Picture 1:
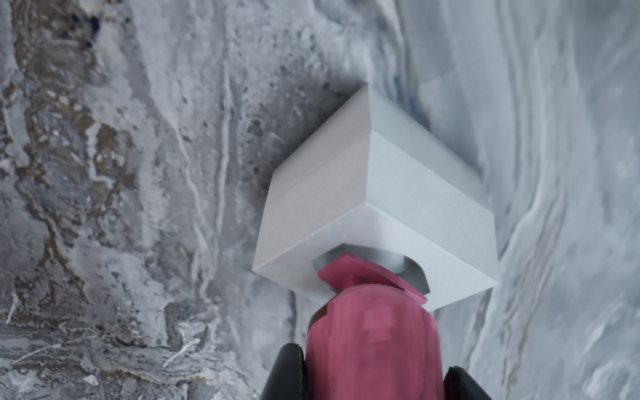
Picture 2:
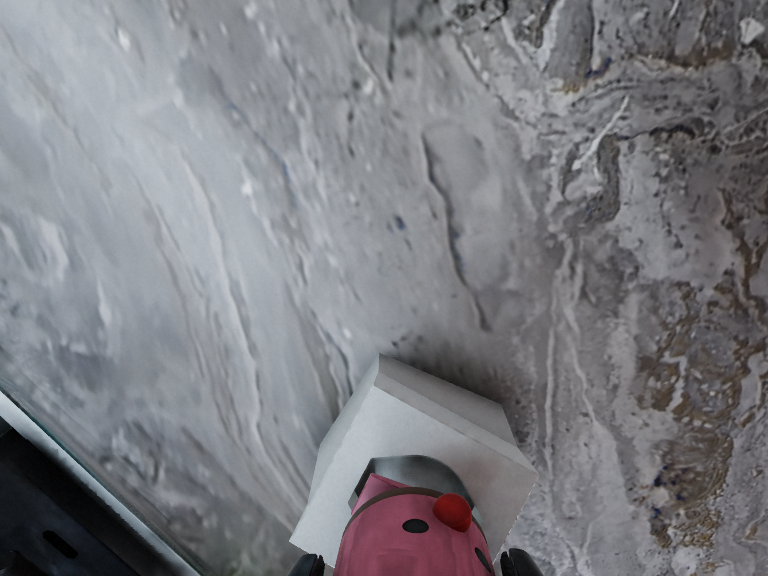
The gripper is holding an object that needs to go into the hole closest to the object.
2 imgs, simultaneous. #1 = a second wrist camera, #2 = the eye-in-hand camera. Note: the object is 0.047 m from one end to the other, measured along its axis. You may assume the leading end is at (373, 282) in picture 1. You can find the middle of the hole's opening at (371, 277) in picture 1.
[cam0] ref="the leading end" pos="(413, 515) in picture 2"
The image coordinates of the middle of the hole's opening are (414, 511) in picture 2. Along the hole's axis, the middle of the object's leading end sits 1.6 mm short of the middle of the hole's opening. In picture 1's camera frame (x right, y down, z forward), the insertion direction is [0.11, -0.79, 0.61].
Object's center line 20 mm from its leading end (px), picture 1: (372, 346)
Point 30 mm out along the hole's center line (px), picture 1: (364, 383)
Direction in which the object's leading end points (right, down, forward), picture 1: [0.07, -0.71, 0.71]
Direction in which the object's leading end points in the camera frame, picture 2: [0.06, -0.09, 0.99]
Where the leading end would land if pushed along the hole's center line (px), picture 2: (413, 512)
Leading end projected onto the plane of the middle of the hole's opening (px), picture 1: (373, 276)
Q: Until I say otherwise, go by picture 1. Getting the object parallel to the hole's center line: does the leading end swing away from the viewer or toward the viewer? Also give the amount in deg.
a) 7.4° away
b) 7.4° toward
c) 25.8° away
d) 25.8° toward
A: b
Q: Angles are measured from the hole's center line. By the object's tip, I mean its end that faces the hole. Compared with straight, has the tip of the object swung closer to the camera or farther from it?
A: farther
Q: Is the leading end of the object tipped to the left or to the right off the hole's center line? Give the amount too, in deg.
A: Left, 2.6°
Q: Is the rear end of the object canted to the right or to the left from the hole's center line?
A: Right
